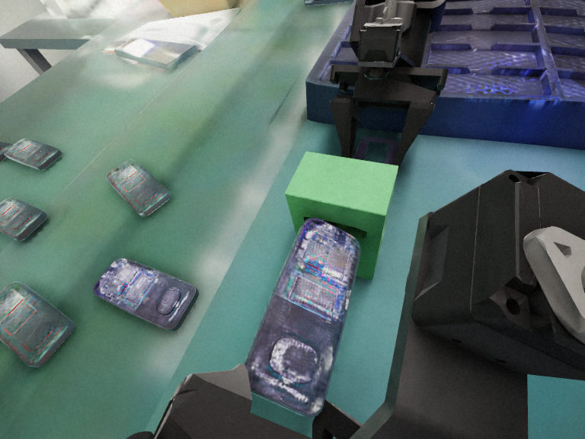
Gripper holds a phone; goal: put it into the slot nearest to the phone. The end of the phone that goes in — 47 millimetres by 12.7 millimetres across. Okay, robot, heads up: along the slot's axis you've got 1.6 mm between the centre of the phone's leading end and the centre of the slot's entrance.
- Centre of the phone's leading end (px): [333, 229]
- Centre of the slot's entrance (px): [334, 227]
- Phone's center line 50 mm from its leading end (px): [314, 288]
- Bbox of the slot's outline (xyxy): [303, 216, 367, 238]
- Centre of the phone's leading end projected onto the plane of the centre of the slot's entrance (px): [334, 227]
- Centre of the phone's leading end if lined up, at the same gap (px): [333, 229]

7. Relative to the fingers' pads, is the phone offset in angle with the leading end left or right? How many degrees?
Right, 1°

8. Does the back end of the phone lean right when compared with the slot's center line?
Yes

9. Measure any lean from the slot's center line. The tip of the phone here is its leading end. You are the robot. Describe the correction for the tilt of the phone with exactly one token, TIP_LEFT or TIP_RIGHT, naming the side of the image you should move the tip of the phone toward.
TIP_RIGHT

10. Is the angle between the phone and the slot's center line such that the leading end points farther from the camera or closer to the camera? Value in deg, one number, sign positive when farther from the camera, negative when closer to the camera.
6

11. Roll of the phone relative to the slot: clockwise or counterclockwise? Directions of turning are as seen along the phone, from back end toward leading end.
Clockwise
